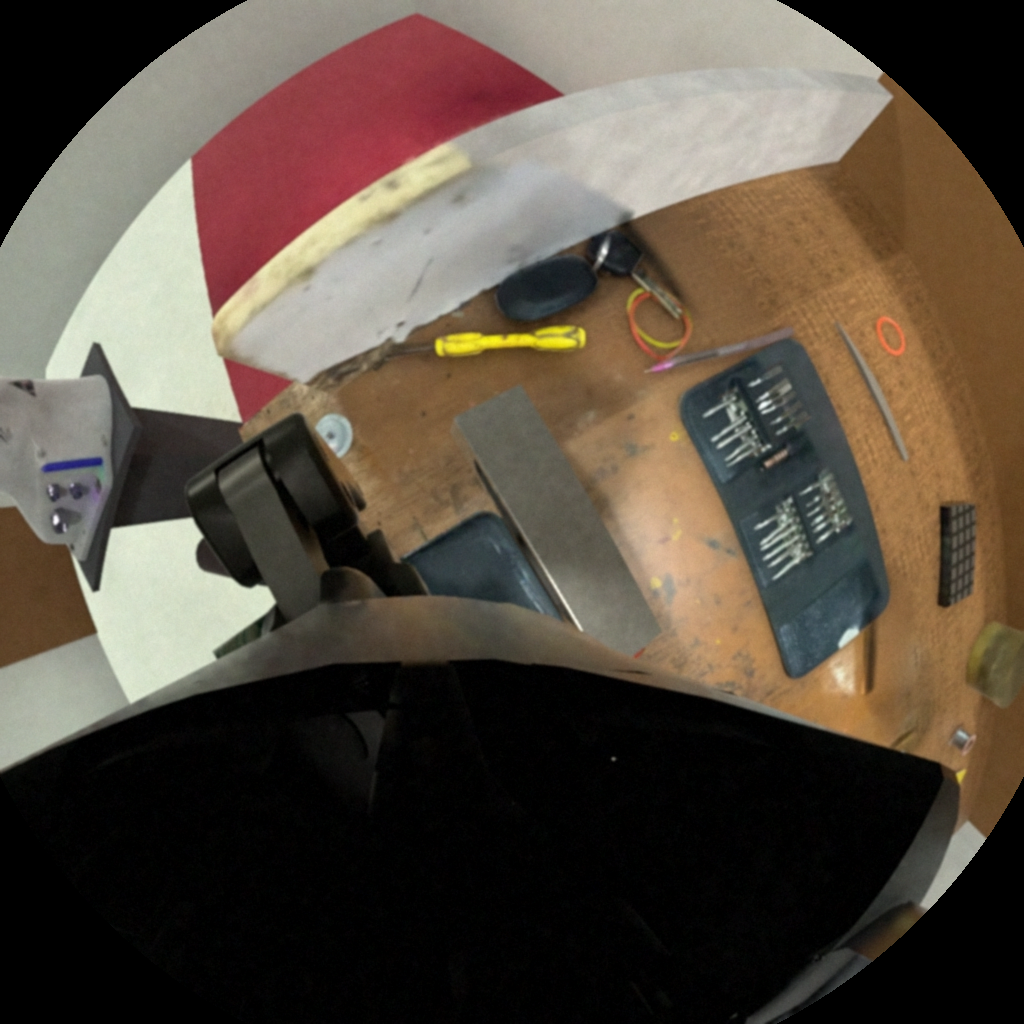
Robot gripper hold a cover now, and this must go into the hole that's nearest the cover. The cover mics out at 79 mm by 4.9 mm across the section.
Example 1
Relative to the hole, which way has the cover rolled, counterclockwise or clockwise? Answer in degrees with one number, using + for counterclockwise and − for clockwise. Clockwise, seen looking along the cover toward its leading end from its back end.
-0.2
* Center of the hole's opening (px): [523, 544]
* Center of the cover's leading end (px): [539, 582]
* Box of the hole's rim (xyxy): [474, 461, 575, 625]
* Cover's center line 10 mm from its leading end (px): [519, 595]
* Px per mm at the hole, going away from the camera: 0.5
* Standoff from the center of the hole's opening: 4 mm
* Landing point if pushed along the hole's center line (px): [545, 577]
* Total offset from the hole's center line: 17 mm
